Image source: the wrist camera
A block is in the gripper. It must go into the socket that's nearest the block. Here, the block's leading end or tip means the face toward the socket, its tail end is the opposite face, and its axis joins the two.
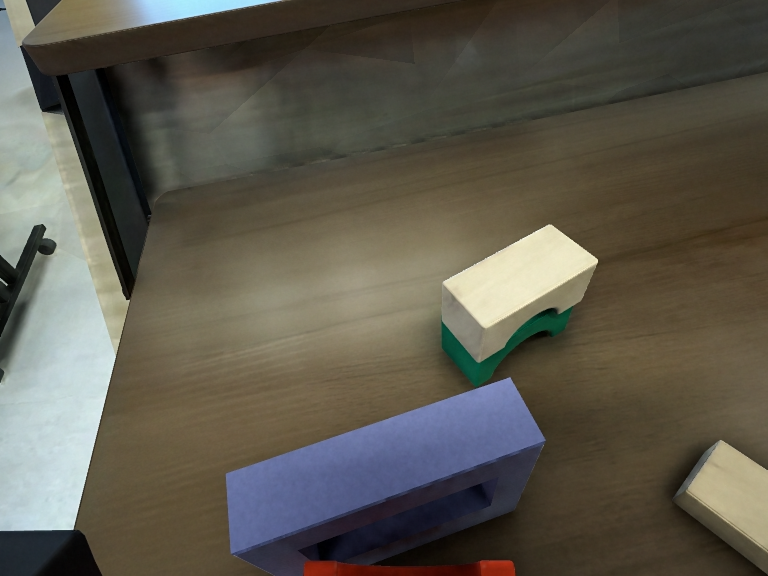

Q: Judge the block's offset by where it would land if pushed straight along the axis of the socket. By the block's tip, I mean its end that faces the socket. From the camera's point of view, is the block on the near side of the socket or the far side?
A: The near side.
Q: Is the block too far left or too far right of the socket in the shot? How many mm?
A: Left, 2.7 mm
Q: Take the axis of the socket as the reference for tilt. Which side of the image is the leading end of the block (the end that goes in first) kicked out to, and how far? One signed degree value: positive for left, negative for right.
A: -18°
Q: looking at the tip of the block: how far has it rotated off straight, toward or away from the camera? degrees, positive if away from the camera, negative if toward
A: -4°
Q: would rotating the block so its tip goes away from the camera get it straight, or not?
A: yes
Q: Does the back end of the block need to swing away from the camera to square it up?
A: No
